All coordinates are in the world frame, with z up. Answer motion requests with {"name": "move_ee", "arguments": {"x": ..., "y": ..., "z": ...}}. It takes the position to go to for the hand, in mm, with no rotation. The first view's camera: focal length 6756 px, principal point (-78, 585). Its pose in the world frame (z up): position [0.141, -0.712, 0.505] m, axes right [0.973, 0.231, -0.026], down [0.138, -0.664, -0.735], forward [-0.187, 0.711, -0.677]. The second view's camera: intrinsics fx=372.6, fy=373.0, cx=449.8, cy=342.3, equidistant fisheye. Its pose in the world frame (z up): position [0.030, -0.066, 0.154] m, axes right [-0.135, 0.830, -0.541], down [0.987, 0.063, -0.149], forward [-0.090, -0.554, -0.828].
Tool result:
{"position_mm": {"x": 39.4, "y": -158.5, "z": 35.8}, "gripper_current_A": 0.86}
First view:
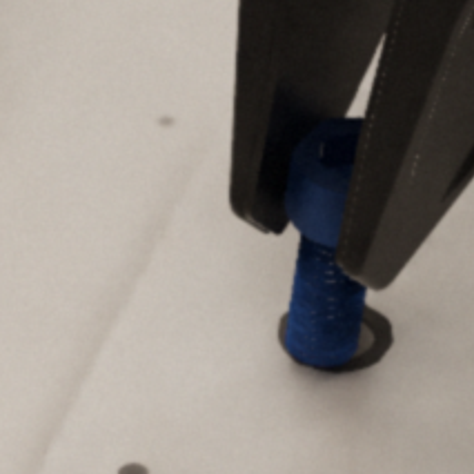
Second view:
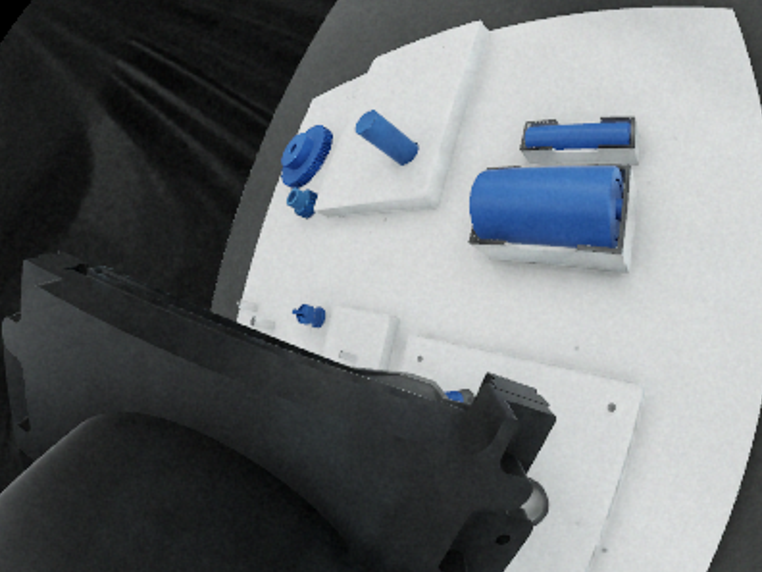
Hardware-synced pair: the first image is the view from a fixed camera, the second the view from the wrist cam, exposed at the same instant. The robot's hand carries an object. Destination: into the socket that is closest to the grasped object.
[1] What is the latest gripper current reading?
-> 0.86 A
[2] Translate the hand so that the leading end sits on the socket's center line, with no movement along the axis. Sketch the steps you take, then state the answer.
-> Now at {"x": 39.4, "y": -158.5, "z": 35.8}
Move by {"x": 1.0, "y": 3.5, "z": 0.0}
x: 39.4 + 1.0 = 40.4
y: -158.5 + 3.5 = -155.0
z: 35.8 + 0.0 = 35.8
Answer: {"name": "move_ee", "arguments": {"x": 40.4, "y": -155.0, "z": 35.8}}
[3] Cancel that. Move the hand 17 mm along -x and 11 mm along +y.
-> {"name": "move_ee", "arguments": {"x": 22.4, "y": -147.5, "z": 35.8}}
